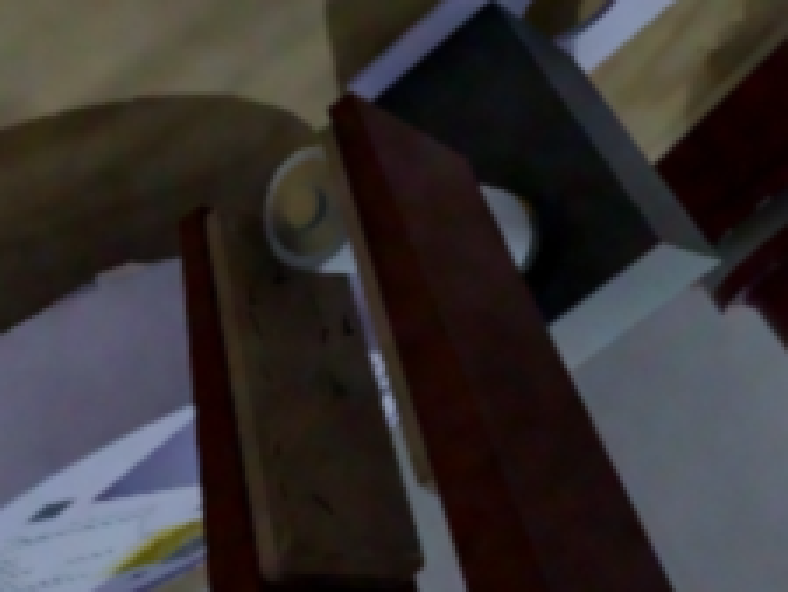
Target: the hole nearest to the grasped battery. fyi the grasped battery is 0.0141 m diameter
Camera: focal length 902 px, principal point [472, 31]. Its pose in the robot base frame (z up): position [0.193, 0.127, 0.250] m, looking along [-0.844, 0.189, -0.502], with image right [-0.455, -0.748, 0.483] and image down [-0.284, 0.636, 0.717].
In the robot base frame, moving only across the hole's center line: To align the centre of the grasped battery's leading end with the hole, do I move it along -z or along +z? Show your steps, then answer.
Move toward the bottom of the picture ≈ 2.8 mm, along [0.00, 0.71, 0.71]
Move to the far side ≈ -0.4 mm, along [0.00, 0.71, -0.71]
z: 2.8 × 0.71 + -0.4 × -0.71 = 2.3 mm
Answer: +z

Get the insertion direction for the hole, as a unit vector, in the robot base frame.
[-1.00, 0.00, 0.00]

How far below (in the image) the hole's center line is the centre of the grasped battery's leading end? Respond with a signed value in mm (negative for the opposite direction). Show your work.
Leading end at [501, 236], hole at [512, 256]
Gap along the axis ≈ 4.5 mm
Pushed straight in, it lands at [512, 238]
Its miss has a component of 17.7 px toward the top of the picture
Scale that way ≈ 6.3 px/mm
Offset = 17.7 / 6.3 = 2.8 mm
Answer: -2.8

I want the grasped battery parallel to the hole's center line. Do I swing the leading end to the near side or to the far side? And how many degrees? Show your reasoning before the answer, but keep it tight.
If it were straight, the grasped battery would be seen about 26° from end-on
It's seen about 27° from end-on
Its tail end leans 27 - 26 = 1° to the far side, so its leading end points to the near side
Answer: 1° to the far side

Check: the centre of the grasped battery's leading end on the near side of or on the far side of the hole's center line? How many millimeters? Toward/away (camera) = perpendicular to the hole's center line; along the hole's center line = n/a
0.4 mm to the far side

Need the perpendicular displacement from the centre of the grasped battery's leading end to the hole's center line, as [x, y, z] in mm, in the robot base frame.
[0.0, 1.7, 2.3]

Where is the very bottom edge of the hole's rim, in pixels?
[503, 304]

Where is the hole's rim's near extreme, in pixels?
[554, 265]

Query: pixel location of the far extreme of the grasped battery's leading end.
[463, 228]

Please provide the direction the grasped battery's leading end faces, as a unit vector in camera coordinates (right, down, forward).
[0.48, 0.26, 0.84]

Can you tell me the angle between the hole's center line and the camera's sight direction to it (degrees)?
25

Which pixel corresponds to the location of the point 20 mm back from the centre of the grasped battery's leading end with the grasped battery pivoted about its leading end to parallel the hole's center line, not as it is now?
[440, 222]
